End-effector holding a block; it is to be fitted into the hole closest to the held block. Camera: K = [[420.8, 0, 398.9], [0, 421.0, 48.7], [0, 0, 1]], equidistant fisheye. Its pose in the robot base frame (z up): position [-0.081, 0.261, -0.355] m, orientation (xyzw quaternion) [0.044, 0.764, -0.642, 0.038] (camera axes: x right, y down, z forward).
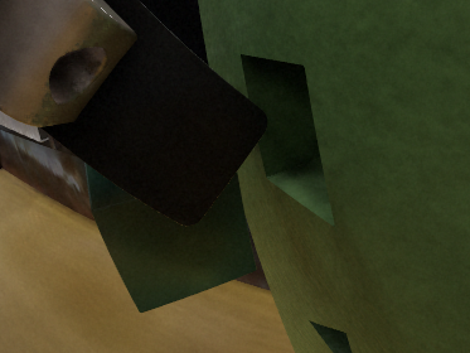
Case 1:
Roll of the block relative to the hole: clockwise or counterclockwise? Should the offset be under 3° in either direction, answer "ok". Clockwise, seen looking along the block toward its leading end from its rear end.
Clockwise
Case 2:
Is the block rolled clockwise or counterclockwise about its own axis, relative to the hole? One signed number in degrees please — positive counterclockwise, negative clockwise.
-13
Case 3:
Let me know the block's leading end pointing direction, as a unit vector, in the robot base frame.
[-0.76, -0.64, -0.02]
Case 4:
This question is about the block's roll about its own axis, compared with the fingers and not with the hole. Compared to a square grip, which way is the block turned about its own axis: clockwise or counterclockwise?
Clockwise
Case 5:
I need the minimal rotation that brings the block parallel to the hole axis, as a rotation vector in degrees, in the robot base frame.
[-1, 1, 1]
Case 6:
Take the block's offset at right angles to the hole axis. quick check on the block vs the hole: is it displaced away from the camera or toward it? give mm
away from the camera, 13.9 mm
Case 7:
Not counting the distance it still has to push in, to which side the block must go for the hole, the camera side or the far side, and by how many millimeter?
To the camera side, 13.9 mm.
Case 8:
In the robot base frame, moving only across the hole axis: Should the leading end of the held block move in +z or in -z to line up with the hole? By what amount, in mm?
11.1 mm +z
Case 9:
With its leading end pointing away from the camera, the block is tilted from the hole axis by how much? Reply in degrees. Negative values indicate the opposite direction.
0
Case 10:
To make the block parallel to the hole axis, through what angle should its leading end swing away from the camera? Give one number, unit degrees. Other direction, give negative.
0
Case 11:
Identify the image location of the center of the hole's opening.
(280, 133)
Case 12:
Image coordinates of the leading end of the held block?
(222, 188)
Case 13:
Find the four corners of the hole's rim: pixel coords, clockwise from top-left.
(240, 54), (304, 65), (335, 227), (266, 178)
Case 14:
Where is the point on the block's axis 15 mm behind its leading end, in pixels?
(153, 210)
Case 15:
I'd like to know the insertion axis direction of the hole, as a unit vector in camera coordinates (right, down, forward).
[0.74, -0.20, 0.64]
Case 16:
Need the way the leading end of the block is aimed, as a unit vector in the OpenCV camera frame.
[0.75, -0.17, 0.64]
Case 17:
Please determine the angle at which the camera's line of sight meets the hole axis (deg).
69
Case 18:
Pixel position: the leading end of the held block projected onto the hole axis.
(225, 151)
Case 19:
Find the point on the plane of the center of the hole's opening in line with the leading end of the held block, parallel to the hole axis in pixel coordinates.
(270, 171)
